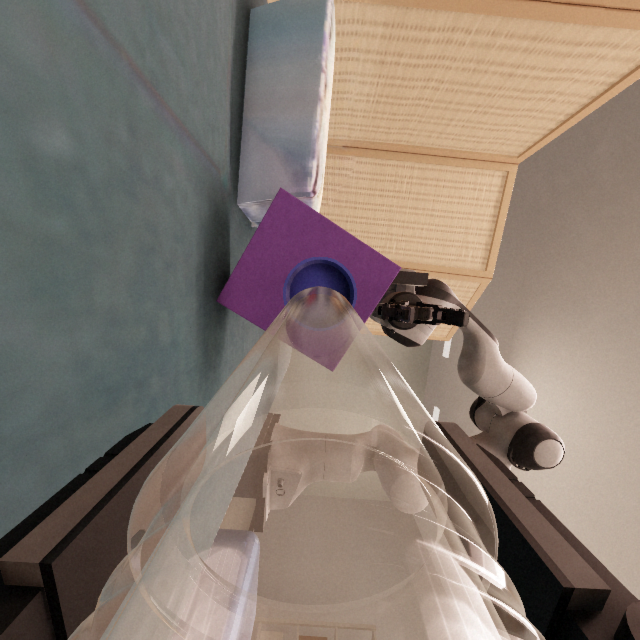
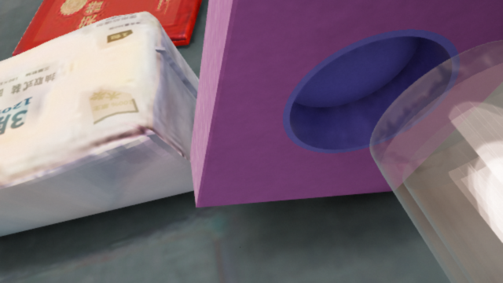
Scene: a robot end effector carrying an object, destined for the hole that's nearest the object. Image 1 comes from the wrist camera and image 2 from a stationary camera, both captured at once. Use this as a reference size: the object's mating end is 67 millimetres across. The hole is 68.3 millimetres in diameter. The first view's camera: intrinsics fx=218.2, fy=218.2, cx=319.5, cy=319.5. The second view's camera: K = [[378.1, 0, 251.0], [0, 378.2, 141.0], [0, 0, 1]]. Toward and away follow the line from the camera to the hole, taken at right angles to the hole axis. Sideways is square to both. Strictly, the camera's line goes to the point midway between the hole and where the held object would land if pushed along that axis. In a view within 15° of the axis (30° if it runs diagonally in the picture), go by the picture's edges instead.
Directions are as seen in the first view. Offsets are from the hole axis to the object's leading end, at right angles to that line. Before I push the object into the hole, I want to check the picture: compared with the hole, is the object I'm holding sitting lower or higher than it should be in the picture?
lower
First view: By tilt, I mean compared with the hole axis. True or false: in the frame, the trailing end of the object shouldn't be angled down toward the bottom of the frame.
True
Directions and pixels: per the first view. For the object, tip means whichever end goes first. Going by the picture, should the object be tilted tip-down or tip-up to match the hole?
tip-down
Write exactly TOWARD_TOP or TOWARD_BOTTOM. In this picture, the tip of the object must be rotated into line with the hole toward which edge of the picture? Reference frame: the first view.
TOWARD_BOTTOM
